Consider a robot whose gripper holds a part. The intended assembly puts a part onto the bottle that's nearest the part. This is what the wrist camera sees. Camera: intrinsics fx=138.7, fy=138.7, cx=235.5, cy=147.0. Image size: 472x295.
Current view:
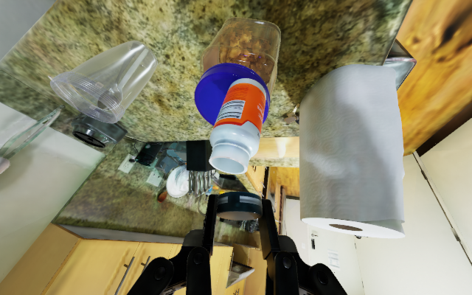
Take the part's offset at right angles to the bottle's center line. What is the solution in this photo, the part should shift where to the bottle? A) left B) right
A

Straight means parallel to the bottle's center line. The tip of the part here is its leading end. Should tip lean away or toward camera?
toward

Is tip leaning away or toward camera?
away

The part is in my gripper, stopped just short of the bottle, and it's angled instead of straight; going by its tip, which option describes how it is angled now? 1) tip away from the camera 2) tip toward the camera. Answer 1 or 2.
1

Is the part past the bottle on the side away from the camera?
Yes

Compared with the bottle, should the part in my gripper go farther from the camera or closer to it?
It should go closer to the camera.

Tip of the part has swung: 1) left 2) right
1

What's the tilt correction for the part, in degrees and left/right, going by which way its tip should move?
10° right

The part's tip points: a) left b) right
a
